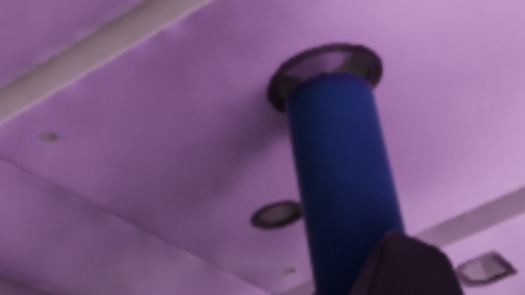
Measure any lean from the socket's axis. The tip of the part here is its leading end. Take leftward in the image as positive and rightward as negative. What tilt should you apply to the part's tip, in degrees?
5°
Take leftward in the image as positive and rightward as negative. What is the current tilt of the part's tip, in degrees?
-5°
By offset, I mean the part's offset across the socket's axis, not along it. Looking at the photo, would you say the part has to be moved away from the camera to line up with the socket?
Yes
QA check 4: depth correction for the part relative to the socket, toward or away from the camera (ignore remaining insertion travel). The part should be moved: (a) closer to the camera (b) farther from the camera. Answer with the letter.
b
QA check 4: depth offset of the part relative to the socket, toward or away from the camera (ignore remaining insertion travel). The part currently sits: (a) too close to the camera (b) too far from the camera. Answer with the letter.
a
